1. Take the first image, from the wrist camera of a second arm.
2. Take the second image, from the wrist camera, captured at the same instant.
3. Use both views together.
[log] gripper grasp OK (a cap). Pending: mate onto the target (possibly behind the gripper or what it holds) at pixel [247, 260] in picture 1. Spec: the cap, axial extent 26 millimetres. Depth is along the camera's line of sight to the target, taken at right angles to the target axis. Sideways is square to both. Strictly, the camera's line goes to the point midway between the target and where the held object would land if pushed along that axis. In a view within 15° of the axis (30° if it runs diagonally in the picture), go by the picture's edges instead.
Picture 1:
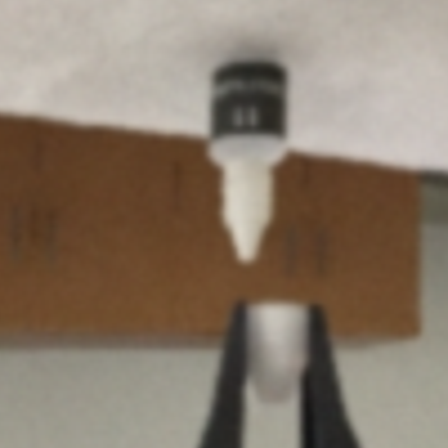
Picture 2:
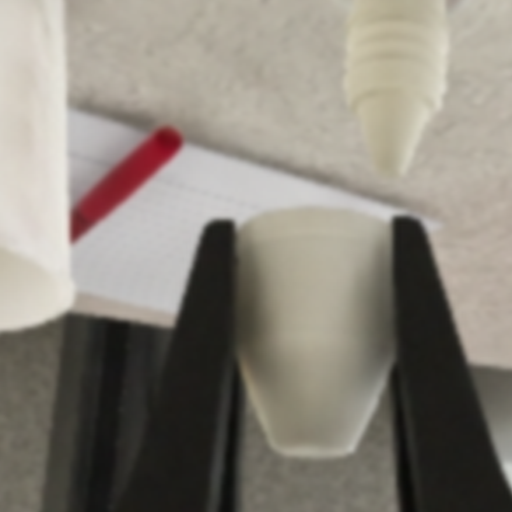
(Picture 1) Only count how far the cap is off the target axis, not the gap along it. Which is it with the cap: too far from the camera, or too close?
Too far from the camera, 9 mm.
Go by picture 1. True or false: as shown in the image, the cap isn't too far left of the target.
True
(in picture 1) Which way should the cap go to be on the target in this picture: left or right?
left
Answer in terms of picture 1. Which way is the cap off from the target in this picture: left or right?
right
